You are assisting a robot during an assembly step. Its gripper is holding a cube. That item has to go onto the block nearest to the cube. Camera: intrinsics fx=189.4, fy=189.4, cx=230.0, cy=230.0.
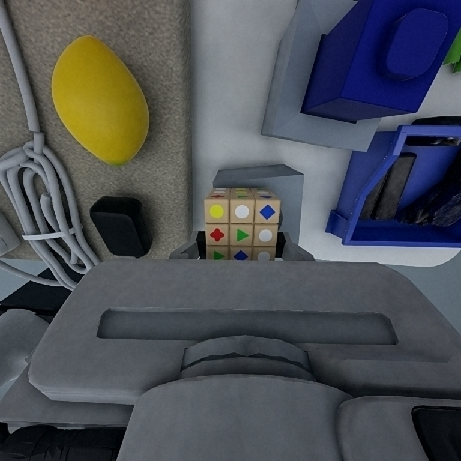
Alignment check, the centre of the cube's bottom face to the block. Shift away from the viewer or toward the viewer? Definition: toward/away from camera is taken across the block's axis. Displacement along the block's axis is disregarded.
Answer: away

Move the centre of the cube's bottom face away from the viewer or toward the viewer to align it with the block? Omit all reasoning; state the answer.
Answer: away

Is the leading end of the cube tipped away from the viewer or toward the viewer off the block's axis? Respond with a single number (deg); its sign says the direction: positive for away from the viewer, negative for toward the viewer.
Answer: +5

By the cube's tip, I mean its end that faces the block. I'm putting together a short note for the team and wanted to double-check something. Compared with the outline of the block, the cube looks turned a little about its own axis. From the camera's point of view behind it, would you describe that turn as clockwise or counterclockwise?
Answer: Clockwise

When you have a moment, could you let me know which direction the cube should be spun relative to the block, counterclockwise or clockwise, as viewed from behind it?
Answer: Counterclockwise
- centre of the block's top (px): (258, 220)
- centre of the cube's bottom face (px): (239, 214)
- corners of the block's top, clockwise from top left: (212, 182), (304, 174), (297, 252), (221, 257)
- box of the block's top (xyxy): [212, 174, 304, 257]
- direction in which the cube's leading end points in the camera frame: [0.02, -0.36, 0.93]
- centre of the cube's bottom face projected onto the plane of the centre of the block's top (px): (239, 213)
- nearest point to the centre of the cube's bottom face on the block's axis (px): (259, 221)
